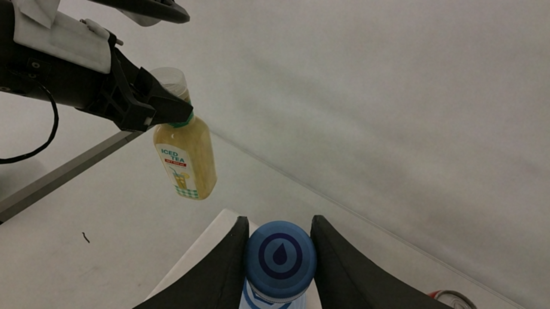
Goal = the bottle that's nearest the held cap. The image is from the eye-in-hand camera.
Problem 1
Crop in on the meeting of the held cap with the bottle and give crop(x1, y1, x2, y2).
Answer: crop(210, 179, 340, 309)
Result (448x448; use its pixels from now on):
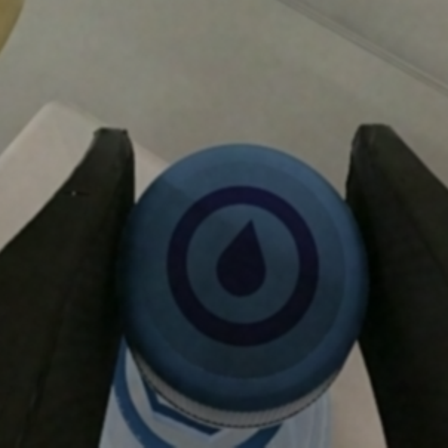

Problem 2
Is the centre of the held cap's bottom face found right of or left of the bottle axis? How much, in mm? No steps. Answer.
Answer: right, 3 mm

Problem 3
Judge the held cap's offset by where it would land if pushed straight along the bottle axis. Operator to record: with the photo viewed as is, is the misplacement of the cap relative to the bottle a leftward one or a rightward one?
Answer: Rightward

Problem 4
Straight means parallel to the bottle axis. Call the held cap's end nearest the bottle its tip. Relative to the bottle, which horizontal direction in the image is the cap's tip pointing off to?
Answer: Right

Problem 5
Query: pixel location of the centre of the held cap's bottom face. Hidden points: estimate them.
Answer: [238, 290]

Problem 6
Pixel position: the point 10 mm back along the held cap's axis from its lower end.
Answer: [241, 268]

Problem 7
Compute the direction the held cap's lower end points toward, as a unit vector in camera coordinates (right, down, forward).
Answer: [-0.02, 0.63, 0.77]

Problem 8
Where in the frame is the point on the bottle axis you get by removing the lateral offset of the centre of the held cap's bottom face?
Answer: [216, 289]

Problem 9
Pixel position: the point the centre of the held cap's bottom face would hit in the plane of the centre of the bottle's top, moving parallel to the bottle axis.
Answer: [225, 344]
